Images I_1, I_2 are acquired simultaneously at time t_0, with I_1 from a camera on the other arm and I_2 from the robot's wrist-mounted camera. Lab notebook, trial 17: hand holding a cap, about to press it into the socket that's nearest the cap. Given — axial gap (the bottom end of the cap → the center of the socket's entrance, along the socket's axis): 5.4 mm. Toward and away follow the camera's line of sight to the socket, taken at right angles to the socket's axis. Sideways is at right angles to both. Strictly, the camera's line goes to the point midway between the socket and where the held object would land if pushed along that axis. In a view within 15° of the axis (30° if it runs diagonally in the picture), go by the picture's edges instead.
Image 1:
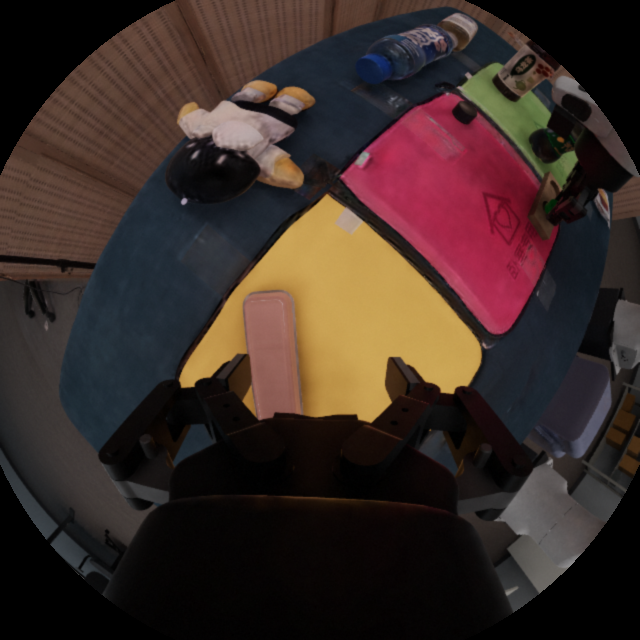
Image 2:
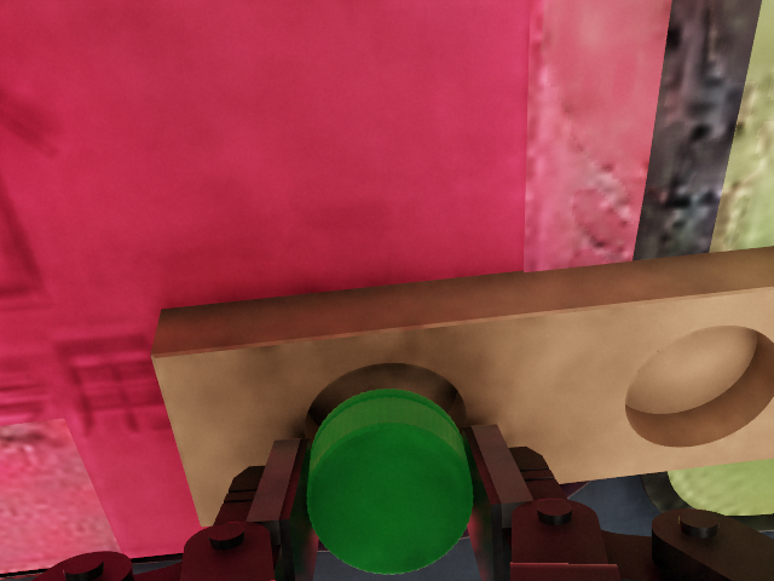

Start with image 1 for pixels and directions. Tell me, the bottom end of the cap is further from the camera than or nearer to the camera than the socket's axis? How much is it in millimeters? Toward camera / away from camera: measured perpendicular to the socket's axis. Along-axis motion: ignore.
Further, 1.4 mm
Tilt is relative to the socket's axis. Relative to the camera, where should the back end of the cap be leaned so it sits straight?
Away from the camera
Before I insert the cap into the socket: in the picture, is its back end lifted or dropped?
Lifted
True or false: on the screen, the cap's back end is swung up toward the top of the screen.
True
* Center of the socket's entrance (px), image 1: (548, 210)
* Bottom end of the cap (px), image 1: (551, 212)
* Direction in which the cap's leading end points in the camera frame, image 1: [0.25, 0.07, 0.96]
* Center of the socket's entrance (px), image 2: (386, 426)
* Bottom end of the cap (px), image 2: (388, 459)
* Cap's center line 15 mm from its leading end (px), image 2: (390, 497)
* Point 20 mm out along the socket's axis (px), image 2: (397, 504)
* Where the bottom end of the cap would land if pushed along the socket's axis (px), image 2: (385, 440)
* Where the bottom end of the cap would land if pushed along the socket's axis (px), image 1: (549, 212)
